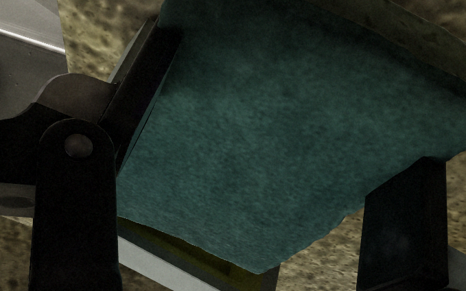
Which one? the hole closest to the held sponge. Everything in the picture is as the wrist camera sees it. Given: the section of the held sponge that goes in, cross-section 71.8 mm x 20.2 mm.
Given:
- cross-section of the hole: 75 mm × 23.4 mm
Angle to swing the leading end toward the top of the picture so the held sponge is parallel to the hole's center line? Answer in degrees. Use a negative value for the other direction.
11
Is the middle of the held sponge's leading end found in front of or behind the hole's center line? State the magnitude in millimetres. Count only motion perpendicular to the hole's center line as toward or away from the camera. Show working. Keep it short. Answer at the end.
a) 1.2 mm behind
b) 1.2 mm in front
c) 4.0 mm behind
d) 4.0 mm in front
Leading end at [184, 221], hole at [180, 219]
Gap along the axis ≈ 8.3 mm
Pushed straight in, it lands at [174, 226]
Its miss has a component of 8.2 px toward the viewer
Scale that way ≈ 2.06 px/mm
Offset = 8.2 / 2.06 = 4.0 mm
Answer: d
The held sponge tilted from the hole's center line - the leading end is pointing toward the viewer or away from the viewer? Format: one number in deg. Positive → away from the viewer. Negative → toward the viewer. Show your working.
Leading end at [184, 221]
50 mm back along its center line: [233, 163]
If it were straight, that would be at [264, 182]
The difference has a component of 15.7 px toward the viewer
At about 2.33 px/mm, that's 15.7 / 2.33 = 6.7 mm
Its back end leans asin(6.7 / 50) = 8° that way, so its leading end points away from the viewer
Answer: 8
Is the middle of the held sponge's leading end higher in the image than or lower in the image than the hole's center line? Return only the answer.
Lower
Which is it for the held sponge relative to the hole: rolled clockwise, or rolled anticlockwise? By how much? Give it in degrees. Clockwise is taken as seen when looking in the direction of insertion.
1° anticlockwise
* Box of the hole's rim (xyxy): [92, 157, 253, 280]
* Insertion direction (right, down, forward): [-0.53, 0.40, 0.75]
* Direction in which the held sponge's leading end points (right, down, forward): [-0.33, 0.52, 0.78]
